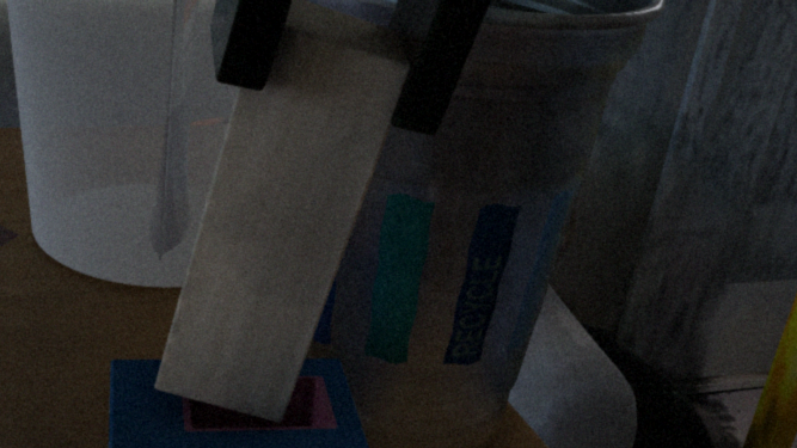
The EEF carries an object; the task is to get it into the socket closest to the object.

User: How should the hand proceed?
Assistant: Swing the object's top 10° to the left and 6° further from the camera, pivoting on its lower end. Turn it 13° anticlockwise, as seen from its top. Shift the object 6.8 mm to the right. Then push it straight in.

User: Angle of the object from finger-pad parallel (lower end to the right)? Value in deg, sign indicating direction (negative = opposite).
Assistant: 0

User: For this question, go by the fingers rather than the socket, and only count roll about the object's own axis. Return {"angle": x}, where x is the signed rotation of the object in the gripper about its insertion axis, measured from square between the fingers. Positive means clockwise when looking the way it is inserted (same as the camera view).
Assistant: {"angle": 12}

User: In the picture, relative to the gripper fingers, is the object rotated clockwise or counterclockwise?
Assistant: It's rotated clockwise.

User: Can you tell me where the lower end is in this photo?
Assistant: (223, 383)

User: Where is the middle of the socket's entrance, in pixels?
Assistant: (257, 402)

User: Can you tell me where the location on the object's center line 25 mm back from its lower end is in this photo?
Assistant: (257, 279)

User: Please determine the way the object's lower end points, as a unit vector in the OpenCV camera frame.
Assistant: [-0.32, 0.81, 0.50]

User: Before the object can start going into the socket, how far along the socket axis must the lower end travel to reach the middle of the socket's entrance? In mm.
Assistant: 4.0 mm
